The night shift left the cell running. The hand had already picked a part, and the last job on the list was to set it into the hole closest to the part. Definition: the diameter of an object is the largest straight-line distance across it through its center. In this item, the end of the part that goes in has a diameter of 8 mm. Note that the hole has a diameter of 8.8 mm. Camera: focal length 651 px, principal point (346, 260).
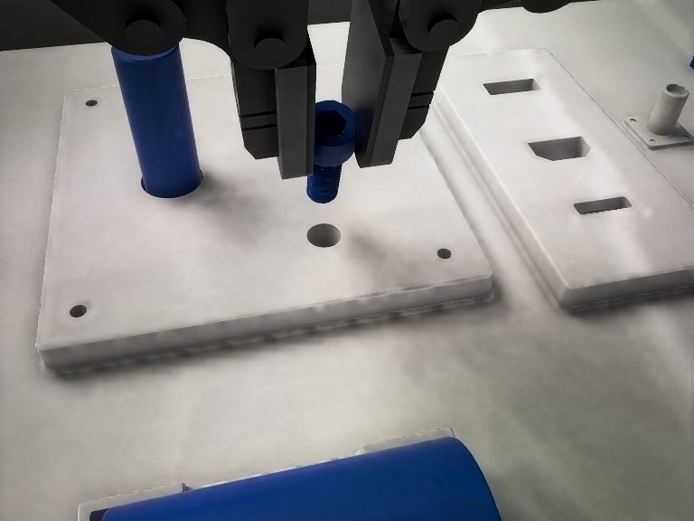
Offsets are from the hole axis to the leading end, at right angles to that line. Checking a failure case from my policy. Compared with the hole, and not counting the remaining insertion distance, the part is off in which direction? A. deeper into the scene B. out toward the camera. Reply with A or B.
A
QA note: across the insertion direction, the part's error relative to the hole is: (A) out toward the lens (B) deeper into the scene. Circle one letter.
B
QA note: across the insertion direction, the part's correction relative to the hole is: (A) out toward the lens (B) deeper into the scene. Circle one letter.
A
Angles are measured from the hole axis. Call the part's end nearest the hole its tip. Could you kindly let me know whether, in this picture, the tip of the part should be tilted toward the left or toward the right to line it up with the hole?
The tip should be tilted toward the right.
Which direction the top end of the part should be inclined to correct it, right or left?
It should be inclined to the left.
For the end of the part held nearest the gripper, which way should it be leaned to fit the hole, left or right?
left
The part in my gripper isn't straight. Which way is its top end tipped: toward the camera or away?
Toward the camera.
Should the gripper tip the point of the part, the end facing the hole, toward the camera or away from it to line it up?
Toward the camera
